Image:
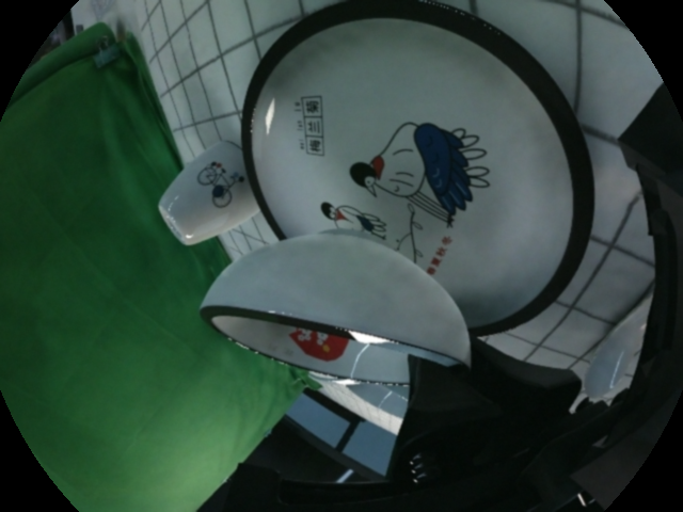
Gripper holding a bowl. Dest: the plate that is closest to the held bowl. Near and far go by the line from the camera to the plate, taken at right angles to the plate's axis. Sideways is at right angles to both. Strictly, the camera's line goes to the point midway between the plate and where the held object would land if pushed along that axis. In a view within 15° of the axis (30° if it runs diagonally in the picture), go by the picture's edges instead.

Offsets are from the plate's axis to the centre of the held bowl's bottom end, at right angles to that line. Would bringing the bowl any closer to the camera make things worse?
No
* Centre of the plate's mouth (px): (371,219)
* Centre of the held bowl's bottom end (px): (353,259)
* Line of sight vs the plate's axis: 46 degrees
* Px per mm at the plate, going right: 2.1
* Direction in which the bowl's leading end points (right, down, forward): [0.22, -0.82, 0.53]
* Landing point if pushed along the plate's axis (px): (366,243)
